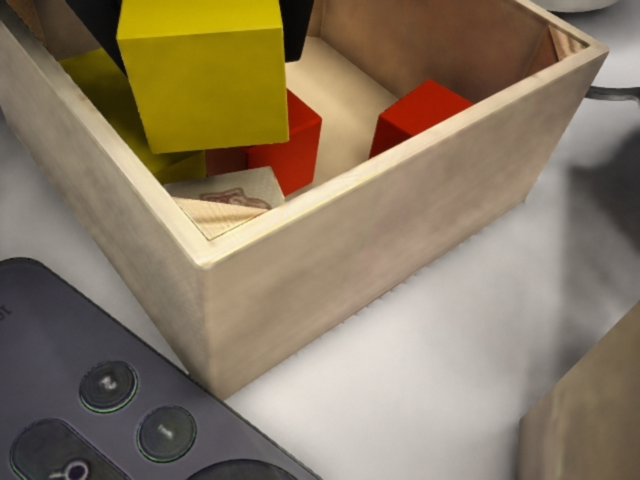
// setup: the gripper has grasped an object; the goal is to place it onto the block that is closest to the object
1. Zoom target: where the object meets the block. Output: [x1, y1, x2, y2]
[70, 0, 460, 390]
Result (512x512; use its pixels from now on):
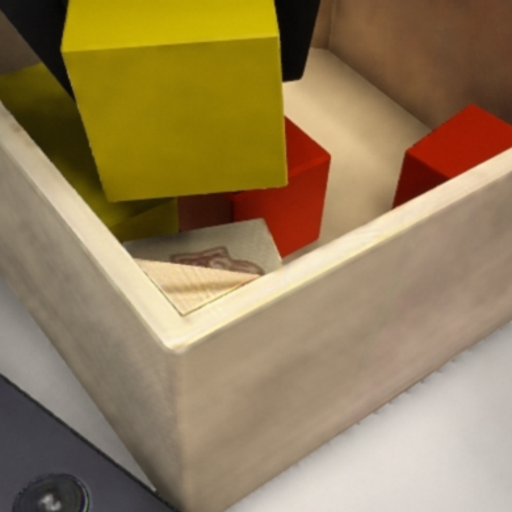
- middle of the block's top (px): (212, 279)
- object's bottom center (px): (196, 140)
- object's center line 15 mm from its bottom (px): (183, 62)
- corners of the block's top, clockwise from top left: (119, 239), (264, 214), (309, 322), (150, 357)
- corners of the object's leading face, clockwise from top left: (115, 97), (273, 85), (288, 188), (106, 204)
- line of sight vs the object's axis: 53°
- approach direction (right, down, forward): [-0.11, 0.62, 0.78]
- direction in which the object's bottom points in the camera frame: [0.00, 0.63, 0.77]
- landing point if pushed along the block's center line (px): (200, 242)
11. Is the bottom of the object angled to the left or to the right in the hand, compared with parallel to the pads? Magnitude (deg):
3° left
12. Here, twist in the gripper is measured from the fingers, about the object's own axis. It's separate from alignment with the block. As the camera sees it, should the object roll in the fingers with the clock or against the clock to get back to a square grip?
against the clock
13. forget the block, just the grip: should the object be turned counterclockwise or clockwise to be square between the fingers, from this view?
counterclockwise
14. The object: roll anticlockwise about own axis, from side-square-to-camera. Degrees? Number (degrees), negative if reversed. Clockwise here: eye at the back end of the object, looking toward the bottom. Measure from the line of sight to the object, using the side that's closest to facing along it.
-5
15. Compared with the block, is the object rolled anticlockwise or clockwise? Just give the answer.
clockwise
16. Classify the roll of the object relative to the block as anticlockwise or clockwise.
clockwise
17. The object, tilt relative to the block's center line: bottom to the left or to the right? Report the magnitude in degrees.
6° right
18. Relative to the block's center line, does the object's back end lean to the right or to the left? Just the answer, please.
left
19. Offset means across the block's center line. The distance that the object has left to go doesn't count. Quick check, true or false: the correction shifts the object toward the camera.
True
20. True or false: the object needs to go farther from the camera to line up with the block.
False
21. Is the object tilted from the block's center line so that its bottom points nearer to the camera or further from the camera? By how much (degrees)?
1° nearer
